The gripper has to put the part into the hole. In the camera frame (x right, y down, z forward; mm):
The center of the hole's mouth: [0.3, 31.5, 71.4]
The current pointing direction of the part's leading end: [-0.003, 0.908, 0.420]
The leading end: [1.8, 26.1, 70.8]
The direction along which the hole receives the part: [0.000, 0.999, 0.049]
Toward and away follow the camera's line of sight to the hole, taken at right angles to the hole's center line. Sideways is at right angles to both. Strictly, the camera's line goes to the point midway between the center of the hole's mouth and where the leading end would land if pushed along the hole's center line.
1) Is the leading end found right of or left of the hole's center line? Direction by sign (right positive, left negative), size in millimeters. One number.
1.5

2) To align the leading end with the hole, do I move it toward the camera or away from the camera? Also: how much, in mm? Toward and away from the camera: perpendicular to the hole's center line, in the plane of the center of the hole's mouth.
Away, 0.3 mm

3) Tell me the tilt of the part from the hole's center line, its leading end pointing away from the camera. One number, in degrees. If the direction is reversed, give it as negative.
22.0

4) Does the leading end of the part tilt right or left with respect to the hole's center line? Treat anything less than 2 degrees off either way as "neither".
neither
